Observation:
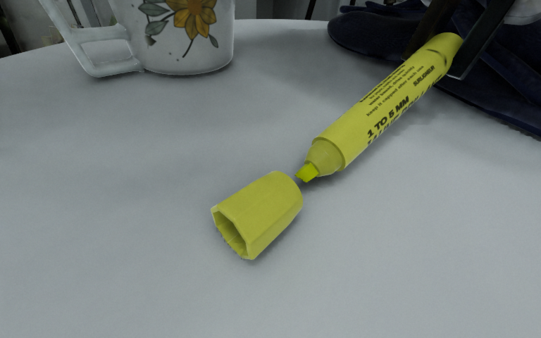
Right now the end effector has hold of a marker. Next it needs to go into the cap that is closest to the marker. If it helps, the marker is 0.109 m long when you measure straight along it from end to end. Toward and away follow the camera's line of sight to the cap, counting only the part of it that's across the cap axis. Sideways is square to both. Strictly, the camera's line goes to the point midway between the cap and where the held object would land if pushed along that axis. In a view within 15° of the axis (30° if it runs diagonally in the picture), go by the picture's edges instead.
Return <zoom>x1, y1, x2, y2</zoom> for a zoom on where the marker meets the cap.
<zoom>260, 110, 380, 230</zoom>
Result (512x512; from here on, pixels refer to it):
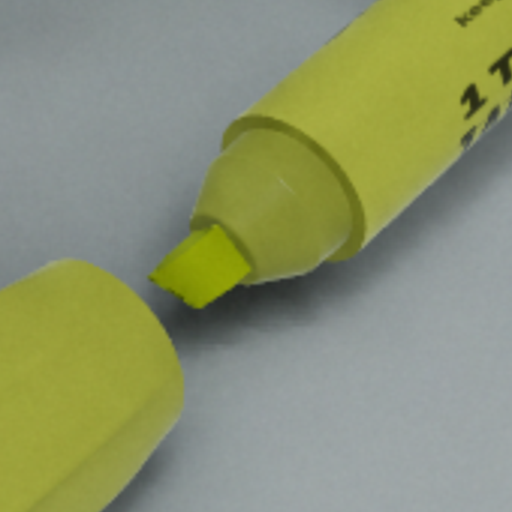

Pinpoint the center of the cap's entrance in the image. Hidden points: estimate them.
(106,346)

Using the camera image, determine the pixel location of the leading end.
(162,295)

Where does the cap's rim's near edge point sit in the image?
(149,313)

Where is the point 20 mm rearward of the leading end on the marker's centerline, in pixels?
(315,160)

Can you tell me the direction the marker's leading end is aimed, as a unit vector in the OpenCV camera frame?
[-0.73, 0.60, -0.33]

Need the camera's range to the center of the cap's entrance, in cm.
7.7 cm

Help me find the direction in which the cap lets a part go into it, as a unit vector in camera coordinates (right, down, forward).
[-0.70, 0.46, -0.55]

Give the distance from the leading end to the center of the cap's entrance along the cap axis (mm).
7.2 mm

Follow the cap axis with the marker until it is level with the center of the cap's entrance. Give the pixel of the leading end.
(104,339)

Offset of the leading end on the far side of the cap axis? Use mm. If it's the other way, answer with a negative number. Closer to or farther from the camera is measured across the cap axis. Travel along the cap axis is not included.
-0.5

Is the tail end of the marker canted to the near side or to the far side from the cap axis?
near side

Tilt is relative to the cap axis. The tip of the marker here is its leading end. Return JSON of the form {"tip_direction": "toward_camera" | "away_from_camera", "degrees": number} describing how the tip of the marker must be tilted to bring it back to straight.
{"tip_direction": "toward_camera", "degrees": 14}

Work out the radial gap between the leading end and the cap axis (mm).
0.7 mm
